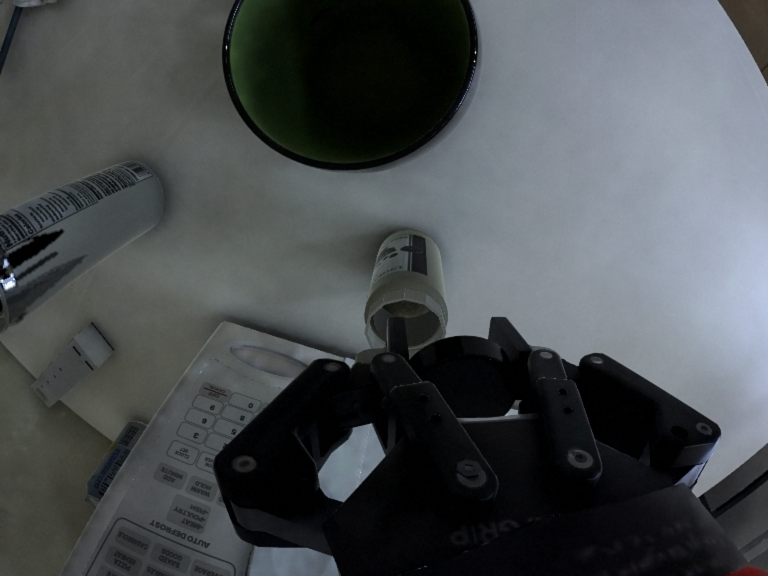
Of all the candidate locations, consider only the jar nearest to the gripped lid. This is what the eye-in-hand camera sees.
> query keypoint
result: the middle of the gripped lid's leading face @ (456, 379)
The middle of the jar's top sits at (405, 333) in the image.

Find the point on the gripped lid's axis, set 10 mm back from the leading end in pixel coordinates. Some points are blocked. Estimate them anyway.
(460, 398)

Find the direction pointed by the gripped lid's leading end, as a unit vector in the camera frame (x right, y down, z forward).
[-0.01, -0.50, 0.87]

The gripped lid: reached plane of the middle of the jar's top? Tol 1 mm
no

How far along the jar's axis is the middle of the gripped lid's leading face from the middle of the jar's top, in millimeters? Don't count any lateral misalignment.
36 mm

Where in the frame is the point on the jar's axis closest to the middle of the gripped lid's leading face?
(402, 383)

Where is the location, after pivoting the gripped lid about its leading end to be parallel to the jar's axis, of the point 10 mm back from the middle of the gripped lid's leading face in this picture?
(458, 397)

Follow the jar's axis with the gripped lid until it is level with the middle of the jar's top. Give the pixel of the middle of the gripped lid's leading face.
(450, 329)

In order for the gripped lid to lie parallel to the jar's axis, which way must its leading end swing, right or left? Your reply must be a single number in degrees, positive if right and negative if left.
5
